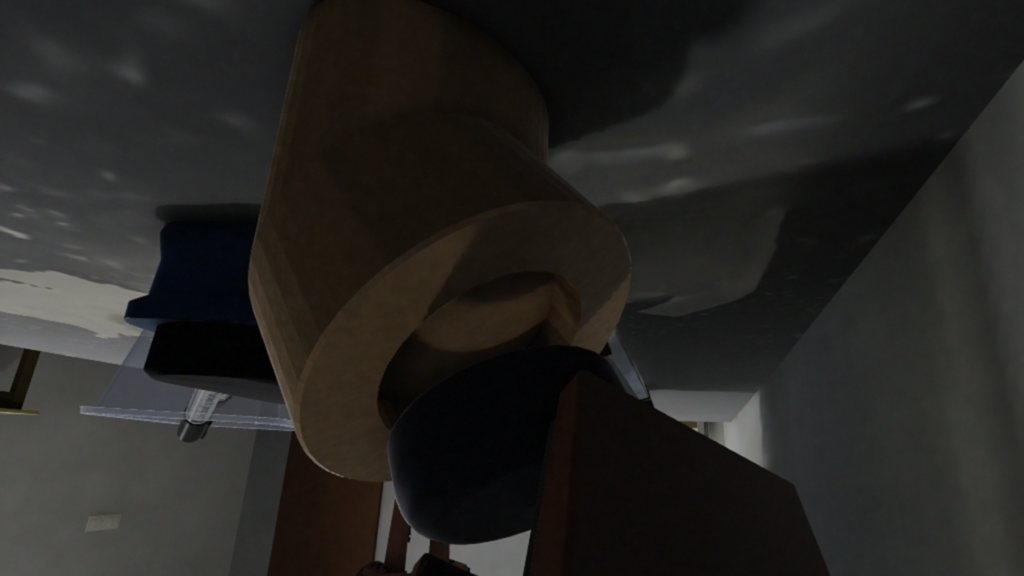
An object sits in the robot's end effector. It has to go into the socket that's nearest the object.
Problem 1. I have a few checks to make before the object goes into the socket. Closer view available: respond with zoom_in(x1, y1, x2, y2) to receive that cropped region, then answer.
zoom_in(210, 86, 700, 576)
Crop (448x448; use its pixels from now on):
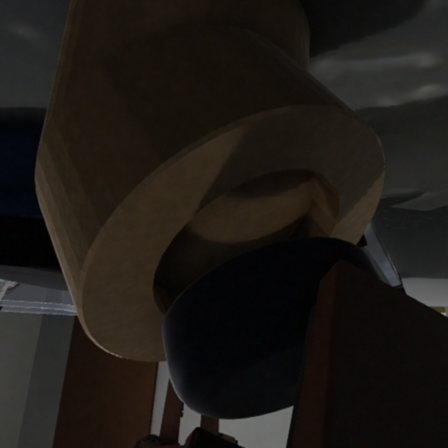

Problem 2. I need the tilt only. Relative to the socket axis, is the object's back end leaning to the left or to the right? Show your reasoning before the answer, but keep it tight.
Leading end at (269, 302)
10 mm back along its center line: (291, 362)
If it were straight, that would be at (305, 355)
The difference has a component of 14.9 px to the left
At about 7.01 px/mm, that's 14.9 / 7.01 = 2.1 mm
Its back end leans asin(2.1 / 10) = 12° that way, so its leading end points to the right
Answer: Left

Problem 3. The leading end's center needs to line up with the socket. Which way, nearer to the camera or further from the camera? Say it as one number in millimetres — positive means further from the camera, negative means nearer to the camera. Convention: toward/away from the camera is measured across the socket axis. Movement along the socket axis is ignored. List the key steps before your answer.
Leading end at (269, 302), socket at (254, 253)
Gap along the axis ≈ 8.9 mm
Pushed straight in, it lands at (242, 262)
Its miss has a component of 1.1 px further from the camera
Scale that way ≈ 3.09 px/mm
Offset = 1.1 / 3.09 = 0.4 mm
Answer: -0.4
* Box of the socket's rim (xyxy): [153, 168, 339, 323]
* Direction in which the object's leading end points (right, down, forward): [-0.33, -0.71, 0.63]
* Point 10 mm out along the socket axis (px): (285, 297)
